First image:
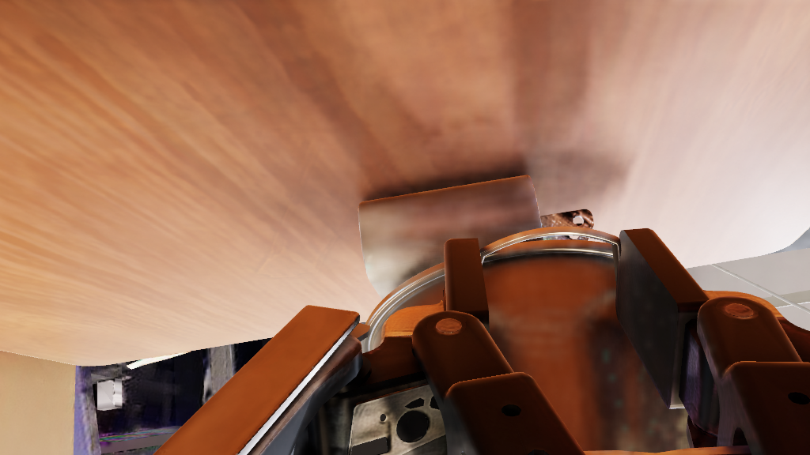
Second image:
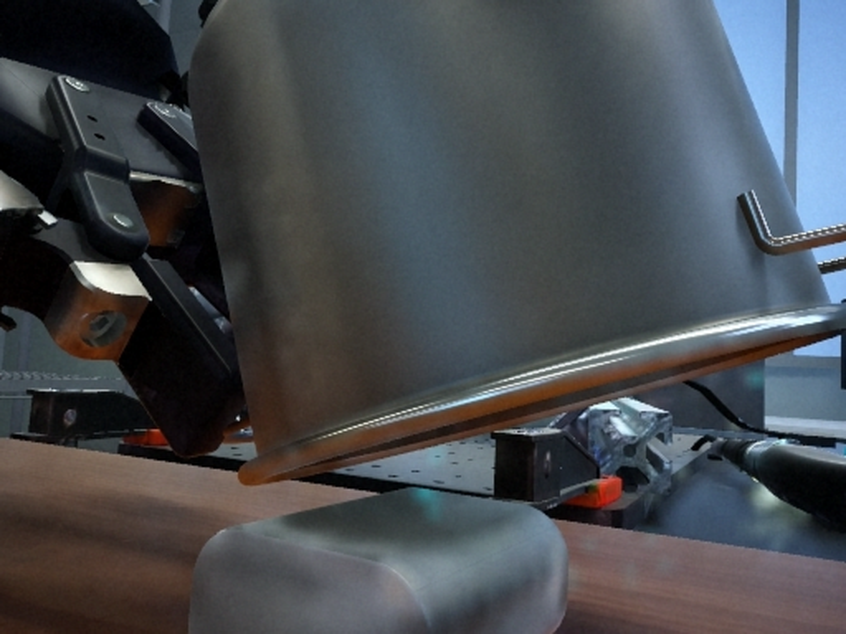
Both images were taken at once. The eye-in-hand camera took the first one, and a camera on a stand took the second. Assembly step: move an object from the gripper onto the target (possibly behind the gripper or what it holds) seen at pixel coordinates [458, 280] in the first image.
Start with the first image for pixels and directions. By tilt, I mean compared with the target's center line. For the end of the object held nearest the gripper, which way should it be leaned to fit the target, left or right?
right
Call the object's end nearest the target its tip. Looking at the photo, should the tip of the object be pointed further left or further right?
It should be pointed further left.
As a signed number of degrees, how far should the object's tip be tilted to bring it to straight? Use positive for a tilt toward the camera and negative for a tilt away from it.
+19°
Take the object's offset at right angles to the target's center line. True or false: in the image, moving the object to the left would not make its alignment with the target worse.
True
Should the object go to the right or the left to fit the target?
It should go to the left.
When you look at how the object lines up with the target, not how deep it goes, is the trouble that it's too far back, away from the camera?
Yes
